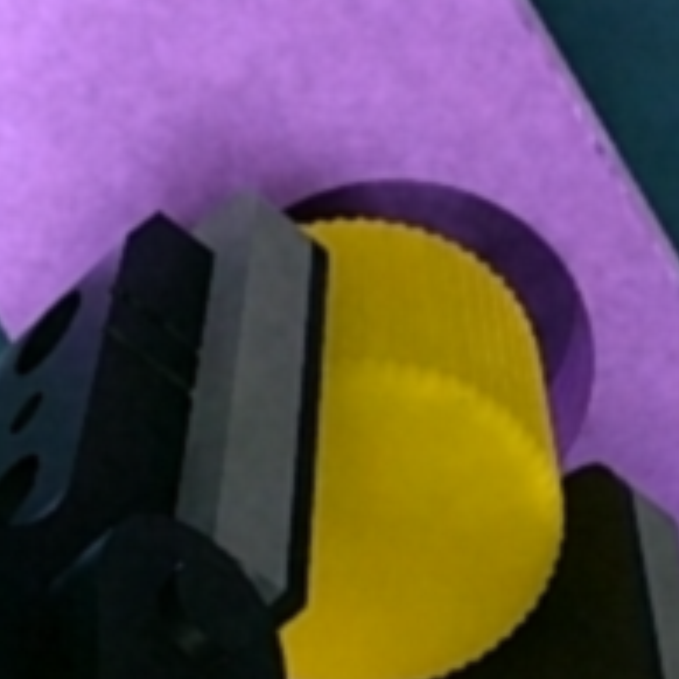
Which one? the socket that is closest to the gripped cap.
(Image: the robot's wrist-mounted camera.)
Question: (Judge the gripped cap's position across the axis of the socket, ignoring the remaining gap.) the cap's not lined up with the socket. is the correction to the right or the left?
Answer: to the right
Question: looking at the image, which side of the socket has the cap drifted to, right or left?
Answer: left
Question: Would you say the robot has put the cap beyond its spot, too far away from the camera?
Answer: No
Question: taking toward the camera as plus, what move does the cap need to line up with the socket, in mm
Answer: -1 mm
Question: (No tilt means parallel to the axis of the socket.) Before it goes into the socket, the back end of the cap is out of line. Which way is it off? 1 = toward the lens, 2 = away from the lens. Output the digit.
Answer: 2
